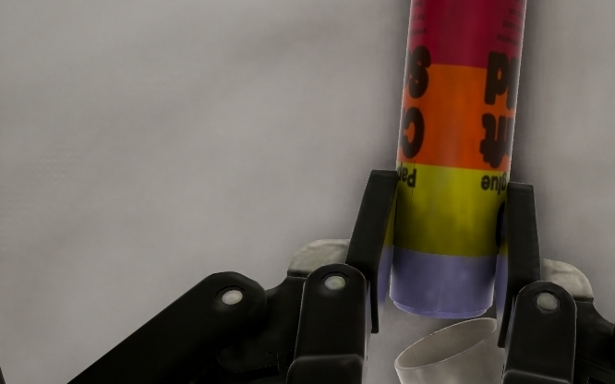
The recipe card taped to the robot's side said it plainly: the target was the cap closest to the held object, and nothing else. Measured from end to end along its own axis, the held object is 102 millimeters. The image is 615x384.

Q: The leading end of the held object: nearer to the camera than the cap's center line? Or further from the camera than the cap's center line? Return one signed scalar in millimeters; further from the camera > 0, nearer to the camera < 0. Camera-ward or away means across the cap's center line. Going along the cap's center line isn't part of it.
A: 1.4

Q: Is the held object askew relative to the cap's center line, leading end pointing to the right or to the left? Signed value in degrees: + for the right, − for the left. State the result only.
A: -26

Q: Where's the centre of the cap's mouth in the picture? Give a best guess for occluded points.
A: x=446, y=342

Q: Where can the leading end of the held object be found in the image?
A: x=440, y=306

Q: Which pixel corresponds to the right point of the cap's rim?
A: x=495, y=321

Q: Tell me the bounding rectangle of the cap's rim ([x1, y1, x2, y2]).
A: [397, 319, 495, 367]

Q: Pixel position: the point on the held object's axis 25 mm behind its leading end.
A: x=449, y=211

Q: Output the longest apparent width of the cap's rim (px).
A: 106 px

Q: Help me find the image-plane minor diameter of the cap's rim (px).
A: 29 px

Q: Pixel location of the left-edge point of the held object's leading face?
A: x=393, y=304

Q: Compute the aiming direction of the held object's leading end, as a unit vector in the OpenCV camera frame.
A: [-0.09, 0.99, 0.04]

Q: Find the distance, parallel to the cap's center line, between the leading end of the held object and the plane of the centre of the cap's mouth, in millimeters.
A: 8.9 mm

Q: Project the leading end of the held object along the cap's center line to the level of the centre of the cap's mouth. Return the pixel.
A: x=452, y=338
